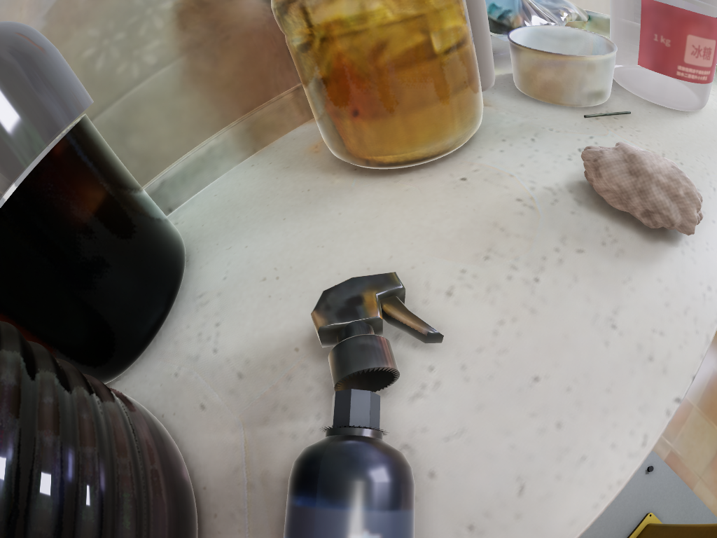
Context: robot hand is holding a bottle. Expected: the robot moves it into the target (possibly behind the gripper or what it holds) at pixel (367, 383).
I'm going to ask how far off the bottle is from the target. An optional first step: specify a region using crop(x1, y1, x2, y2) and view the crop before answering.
crop(270, 330, 470, 530)
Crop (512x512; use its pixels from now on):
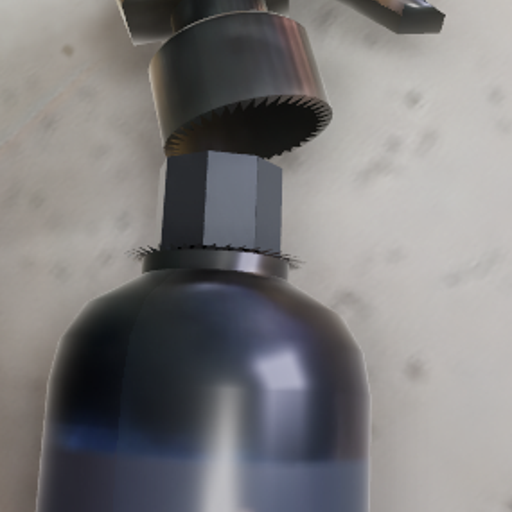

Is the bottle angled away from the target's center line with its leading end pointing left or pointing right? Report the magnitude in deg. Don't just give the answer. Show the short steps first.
Leading end at [220, 169]
50 mm back along its center line: [205, 465]
If it were straight, that would be at [290, 457]
The difference has a component of 86.2 px left
At about 6.67 px/mm, that's 86.2 / 6.67 = 12.9 mm
Its back end leans asin(12.9 / 50) = 15° that way, so its leading end points right
=> Right, 15°

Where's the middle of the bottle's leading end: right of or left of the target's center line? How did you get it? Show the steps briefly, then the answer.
Leading end at [220, 169], target at [249, 136]
Gap along the axis ≈ 5.0 mm
Pushed straight in, it lands at [214, 143]
Its miss has a component of 35.8 px left
Scale that way ≈ 5.86 px/mm
Offset = 35.8 / 5.86 = 6.1 mm
=> Left

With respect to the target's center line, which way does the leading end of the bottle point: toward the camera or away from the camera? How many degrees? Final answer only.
Toward, 3°

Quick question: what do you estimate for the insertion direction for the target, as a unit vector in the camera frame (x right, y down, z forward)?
[-0.21, -0.72, 0.66]

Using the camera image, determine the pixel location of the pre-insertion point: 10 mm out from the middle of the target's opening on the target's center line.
[262, 188]

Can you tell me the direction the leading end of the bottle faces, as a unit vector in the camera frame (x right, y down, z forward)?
[0.04, -0.78, 0.62]

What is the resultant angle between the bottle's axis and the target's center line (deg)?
15°
